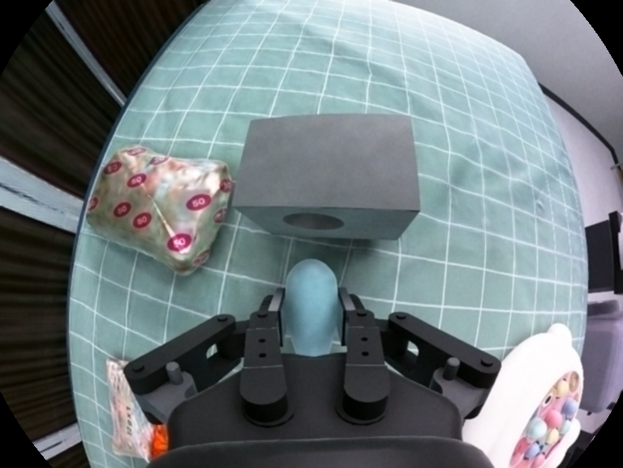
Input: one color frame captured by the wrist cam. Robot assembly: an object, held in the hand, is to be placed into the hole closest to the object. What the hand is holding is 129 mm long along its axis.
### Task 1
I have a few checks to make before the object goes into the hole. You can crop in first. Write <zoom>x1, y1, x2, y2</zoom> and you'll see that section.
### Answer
<zoom>190, 160, 430, 400</zoom>
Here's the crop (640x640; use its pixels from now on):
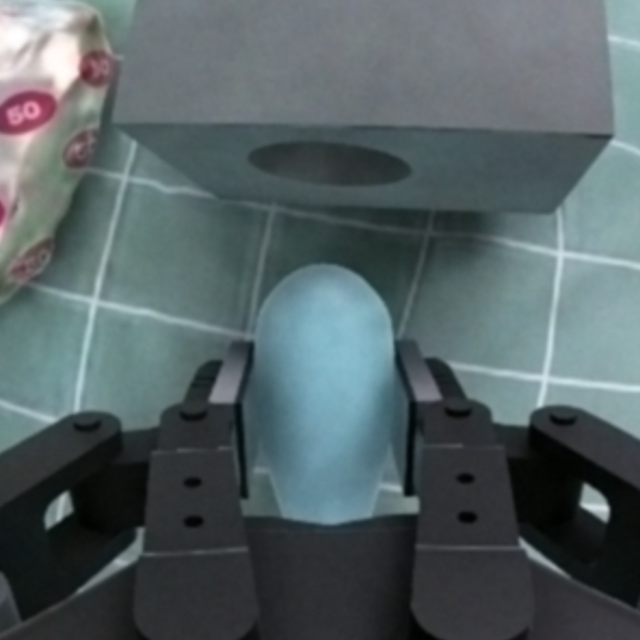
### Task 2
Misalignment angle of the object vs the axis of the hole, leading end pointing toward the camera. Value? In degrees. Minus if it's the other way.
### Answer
3
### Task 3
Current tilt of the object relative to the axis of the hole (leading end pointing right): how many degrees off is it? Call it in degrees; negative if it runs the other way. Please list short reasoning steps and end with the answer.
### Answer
Leading end at [322, 264]
50 mm back along its center line: [326, 481]
If it were straight, that would be at [303, 483]
The difference has a component of 23.2 px right
At about 4.44 px/mm, that's 23.2 / 4.44 = 5.2 mm
Its tail end leans asin(5.2 / 50) = 6° that way, so its leading end points left
=> -6
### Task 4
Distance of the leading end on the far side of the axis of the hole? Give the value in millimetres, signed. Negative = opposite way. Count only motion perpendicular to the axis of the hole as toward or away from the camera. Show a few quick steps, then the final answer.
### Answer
Leading end at [322, 264], hole at [329, 166]
Gap along the axis ≈ 21.5 mm
Pushed straight in, it lands at [329, 172]
Its miss has a component of 5.9 px away from the camera
Scale that way ≈ 1.14 px/mm
Offset = 5.9 / 1.14 = 5.2 mm
=> 5.2
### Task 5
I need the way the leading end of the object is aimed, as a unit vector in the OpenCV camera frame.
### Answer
[-0.02, -0.99, 0.17]
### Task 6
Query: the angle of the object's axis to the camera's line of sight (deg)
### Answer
86°
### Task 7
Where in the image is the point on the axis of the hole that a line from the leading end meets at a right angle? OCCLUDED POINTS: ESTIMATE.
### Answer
[321, 261]
